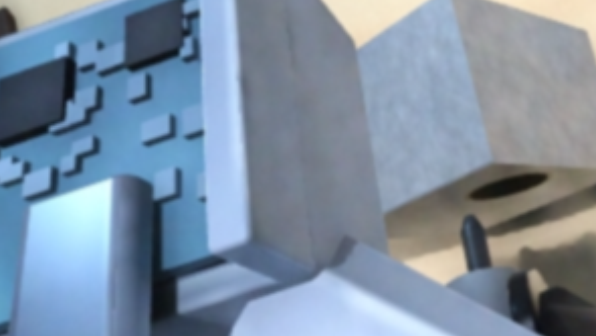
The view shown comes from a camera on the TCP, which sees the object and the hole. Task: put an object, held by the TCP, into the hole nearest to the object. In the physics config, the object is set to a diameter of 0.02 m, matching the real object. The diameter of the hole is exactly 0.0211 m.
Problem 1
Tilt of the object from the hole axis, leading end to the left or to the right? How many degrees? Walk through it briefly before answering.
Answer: Leading end at (469, 216)
20 mm back along its center line: (485, 293)
If it were straight, that would be at (488, 296)
The difference has a component of 1.8 px to the left
At about 4.21 px/mm, that's 1.8 / 4.21 = 0.4 mm
Its rear end leans asin(0.4 / 20) = 1° that way, so its leading end points to the right
=> 1 deg right
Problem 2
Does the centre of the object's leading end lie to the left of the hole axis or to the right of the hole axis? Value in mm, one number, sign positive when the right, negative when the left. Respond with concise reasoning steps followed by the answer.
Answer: Leading end at (469, 216), hole at (508, 187)
Gap along the axis ≈ 5.8 mm
Pushed straight in, it lands at (463, 194)
Its miss has a component of 45.2 px to the left
Scale that way ≈ 3.93 px/mm
Offset = 45.2 / 3.93 = 11.5 mm
=> -11.5
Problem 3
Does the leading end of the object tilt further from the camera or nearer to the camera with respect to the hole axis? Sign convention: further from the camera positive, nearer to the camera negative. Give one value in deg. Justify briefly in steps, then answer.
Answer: If it were straight, the object would be seen about 79° from end-on
It's seen about 66° from end-on
Its rear end leans 79 - 66 = 13° nearer to the camera, so its leading end points further from the camera
=> 13
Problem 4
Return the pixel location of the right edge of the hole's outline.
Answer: (548, 176)
